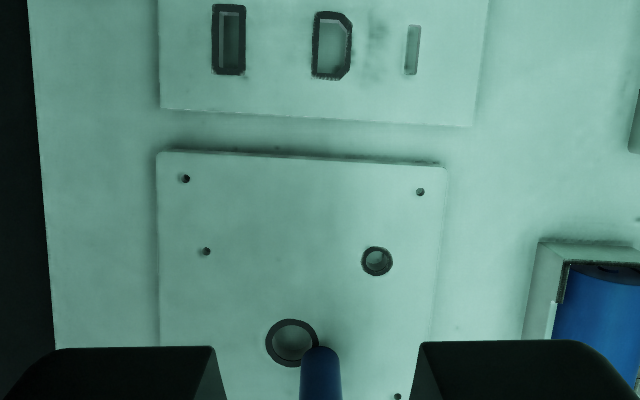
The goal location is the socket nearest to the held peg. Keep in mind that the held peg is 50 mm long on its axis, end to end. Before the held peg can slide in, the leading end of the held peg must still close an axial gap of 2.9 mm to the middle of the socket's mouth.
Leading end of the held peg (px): (320, 362)
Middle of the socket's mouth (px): (292, 343)
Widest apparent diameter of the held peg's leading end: 39 px
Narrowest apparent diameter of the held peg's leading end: 35 px
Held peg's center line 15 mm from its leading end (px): (320, 384)
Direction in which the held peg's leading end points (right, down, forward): [-0.01, -0.20, 0.98]
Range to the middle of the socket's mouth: 19.6 cm
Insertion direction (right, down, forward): [-0.01, -0.22, 0.97]
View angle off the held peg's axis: 32°
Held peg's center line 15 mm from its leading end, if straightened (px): (320, 385)
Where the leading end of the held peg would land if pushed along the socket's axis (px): (320, 358)
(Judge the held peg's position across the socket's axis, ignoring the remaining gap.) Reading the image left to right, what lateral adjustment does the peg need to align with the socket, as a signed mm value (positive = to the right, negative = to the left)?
-12.0 mm
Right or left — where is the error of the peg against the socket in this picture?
Right
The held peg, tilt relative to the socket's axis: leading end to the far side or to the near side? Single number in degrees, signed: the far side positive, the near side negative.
1
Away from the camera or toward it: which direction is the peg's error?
Away from the camera.
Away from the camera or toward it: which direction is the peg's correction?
Toward the camera.
